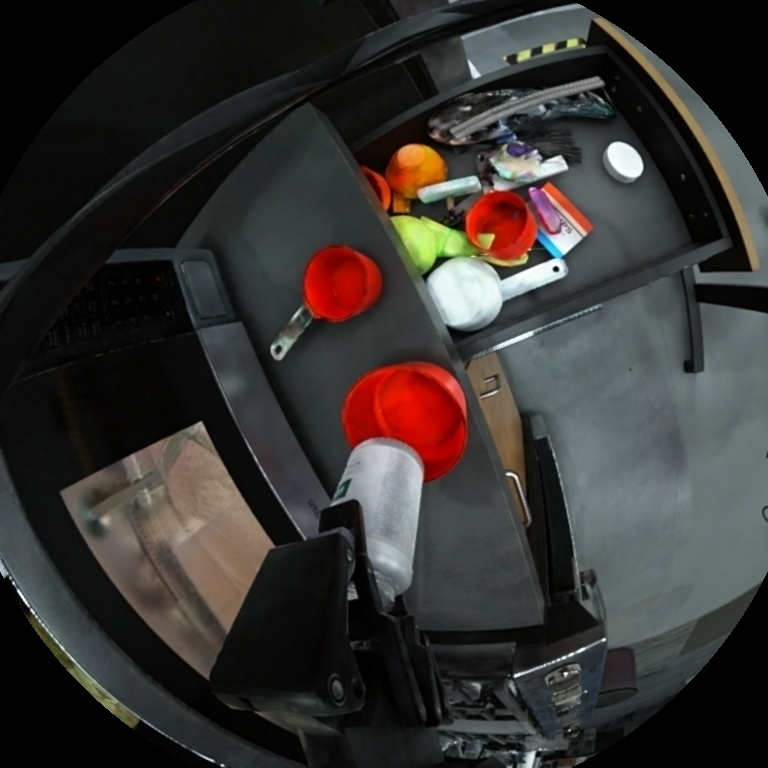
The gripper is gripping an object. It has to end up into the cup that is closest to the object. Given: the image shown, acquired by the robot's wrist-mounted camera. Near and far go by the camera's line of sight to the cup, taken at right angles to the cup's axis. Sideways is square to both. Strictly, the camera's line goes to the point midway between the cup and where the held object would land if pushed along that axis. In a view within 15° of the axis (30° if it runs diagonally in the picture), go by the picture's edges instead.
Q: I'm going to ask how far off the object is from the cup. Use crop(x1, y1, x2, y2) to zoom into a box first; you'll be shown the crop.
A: crop(280, 330, 600, 650)
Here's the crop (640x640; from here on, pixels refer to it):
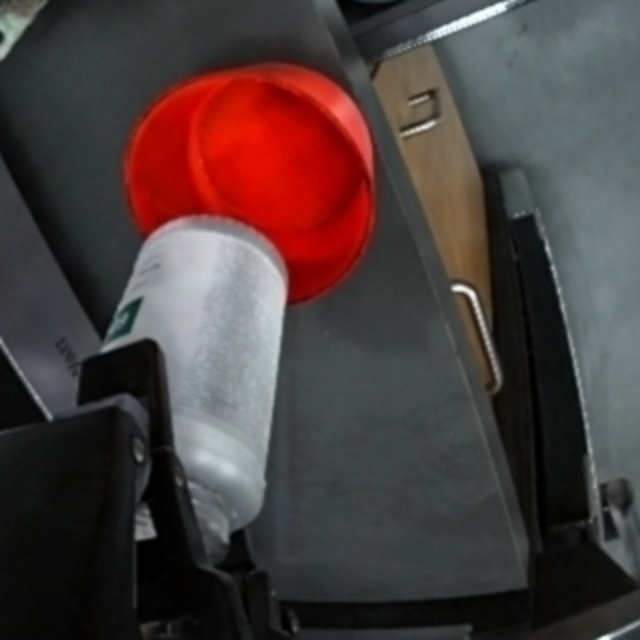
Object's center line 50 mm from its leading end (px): (185, 379)
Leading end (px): (213, 270)
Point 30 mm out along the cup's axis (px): (207, 241)

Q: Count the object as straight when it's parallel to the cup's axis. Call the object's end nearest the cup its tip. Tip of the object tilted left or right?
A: Left

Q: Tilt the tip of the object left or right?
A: Right
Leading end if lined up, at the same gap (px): (227, 216)

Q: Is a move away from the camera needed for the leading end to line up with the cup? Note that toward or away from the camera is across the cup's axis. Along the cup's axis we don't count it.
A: No

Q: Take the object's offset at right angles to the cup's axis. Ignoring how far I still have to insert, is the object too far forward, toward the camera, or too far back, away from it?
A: It's too far back.
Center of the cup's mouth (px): (240, 200)
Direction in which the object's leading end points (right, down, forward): [0.17, -0.42, 0.89]
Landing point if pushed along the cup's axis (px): (226, 253)
